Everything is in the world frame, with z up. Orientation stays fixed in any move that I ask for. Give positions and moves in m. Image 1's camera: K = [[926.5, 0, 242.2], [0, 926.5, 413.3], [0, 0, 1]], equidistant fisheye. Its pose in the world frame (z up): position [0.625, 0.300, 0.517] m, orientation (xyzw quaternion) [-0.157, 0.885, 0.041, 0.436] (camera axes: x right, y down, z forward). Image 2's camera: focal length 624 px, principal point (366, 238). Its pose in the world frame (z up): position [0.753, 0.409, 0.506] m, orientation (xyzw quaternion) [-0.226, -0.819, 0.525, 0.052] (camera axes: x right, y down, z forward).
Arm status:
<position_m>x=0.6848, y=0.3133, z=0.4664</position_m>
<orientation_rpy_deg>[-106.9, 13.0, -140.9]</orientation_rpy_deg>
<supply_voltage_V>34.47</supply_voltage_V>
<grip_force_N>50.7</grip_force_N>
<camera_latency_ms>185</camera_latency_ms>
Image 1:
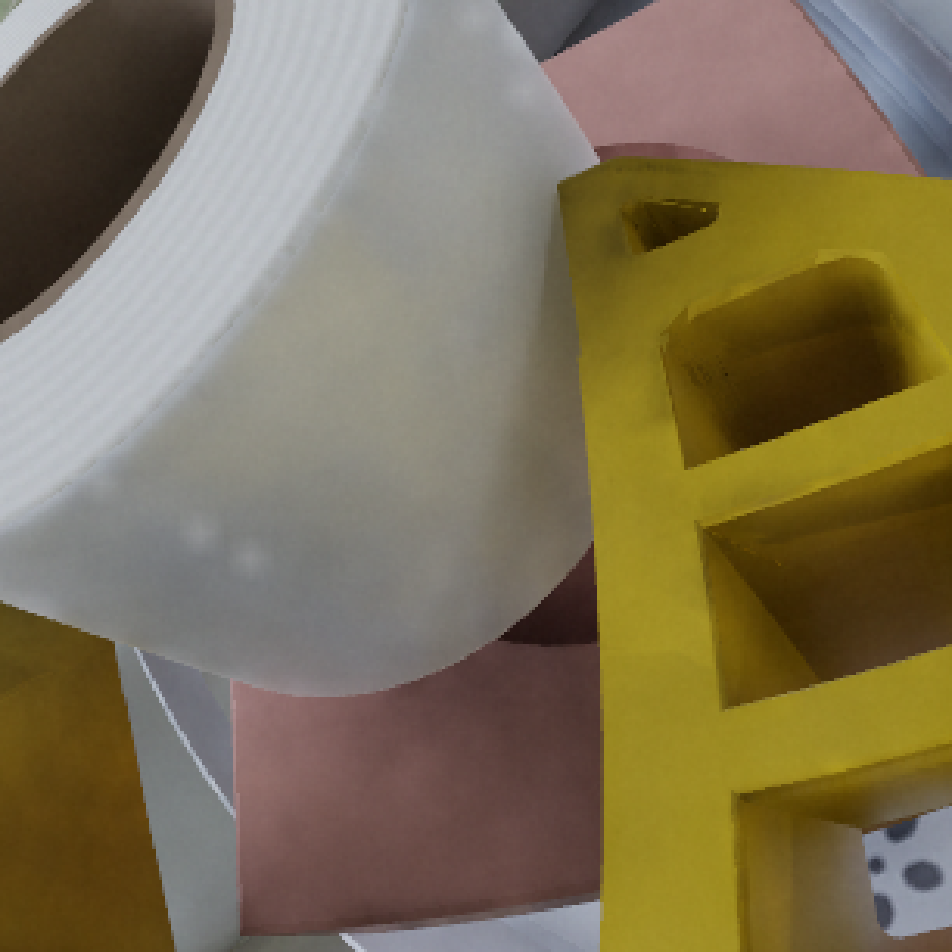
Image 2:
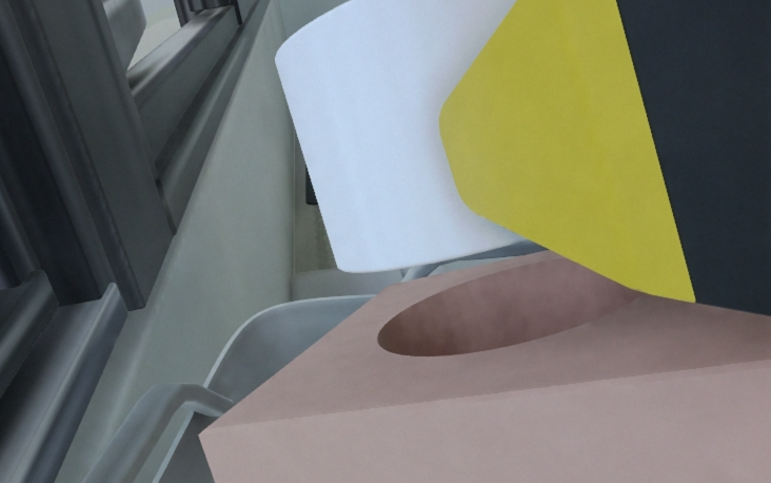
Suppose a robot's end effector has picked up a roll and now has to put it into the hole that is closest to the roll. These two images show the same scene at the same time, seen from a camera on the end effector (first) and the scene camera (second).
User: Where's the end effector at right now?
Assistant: x=0.6848, y=0.3133, z=0.4664

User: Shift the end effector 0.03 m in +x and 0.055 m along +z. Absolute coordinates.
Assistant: x=0.7148, y=0.3133, z=0.5214
